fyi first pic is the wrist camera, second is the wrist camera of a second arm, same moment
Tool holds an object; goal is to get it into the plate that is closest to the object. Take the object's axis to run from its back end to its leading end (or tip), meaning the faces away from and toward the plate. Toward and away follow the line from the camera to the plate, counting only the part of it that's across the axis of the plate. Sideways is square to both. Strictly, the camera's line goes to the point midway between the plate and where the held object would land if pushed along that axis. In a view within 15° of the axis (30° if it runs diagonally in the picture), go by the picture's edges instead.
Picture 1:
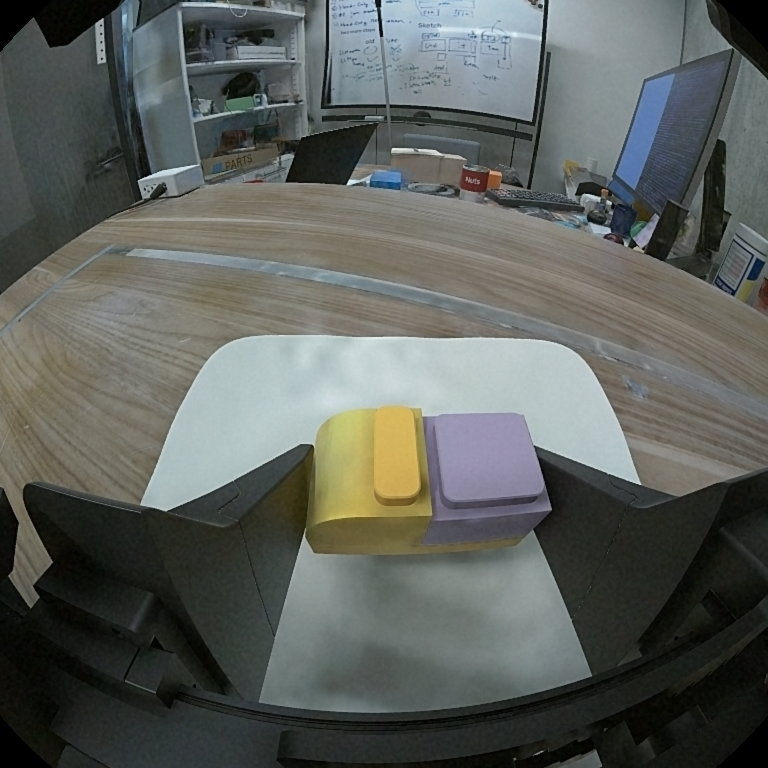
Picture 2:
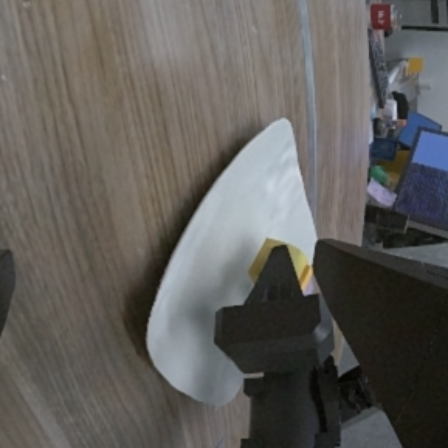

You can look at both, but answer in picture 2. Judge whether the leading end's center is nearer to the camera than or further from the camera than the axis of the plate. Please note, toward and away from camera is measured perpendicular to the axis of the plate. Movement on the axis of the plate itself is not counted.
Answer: Further
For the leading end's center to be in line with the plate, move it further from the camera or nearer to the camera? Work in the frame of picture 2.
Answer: Nearer
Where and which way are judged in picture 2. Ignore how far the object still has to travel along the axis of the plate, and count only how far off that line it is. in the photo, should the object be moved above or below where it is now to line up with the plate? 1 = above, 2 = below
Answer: 2
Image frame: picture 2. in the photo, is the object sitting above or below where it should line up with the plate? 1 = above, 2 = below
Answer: 1
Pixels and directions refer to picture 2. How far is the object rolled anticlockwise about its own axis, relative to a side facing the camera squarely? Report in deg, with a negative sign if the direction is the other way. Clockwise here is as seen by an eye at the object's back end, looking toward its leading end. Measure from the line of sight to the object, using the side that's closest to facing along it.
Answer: -22
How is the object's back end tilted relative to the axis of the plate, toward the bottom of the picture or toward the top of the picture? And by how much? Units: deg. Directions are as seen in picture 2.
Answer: 0 deg
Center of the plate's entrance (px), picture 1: (403, 539)
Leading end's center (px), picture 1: (415, 508)
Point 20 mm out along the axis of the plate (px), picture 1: (407, 519)
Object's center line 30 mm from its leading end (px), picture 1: (426, 461)
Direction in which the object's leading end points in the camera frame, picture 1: [-0.02, 0.69, 0.72]
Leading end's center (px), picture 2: (265, 274)
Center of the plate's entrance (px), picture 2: (249, 276)
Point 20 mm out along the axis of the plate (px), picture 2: (270, 283)
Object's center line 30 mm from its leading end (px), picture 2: (299, 285)
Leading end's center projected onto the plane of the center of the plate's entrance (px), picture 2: (254, 270)
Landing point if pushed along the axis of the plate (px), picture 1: (412, 519)
